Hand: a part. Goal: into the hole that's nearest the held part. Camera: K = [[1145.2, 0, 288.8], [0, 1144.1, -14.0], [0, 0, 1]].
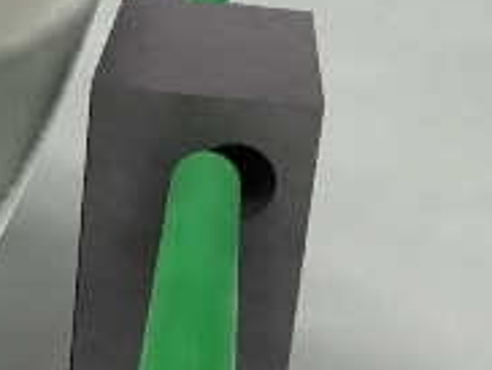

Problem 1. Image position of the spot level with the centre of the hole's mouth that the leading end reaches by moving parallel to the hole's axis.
(205, 181)

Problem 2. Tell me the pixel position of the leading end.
(205, 183)

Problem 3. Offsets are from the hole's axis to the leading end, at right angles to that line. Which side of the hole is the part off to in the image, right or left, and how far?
Left, 3.3 mm

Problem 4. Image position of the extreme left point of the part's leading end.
(170, 181)

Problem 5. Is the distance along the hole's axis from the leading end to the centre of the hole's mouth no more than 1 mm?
Yes

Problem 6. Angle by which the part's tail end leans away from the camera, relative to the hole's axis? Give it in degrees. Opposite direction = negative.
-3

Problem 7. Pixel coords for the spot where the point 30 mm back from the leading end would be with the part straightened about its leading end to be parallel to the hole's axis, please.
(190, 331)

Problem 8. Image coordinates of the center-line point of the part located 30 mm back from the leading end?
(193, 318)

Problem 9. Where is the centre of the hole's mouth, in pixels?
(233, 183)
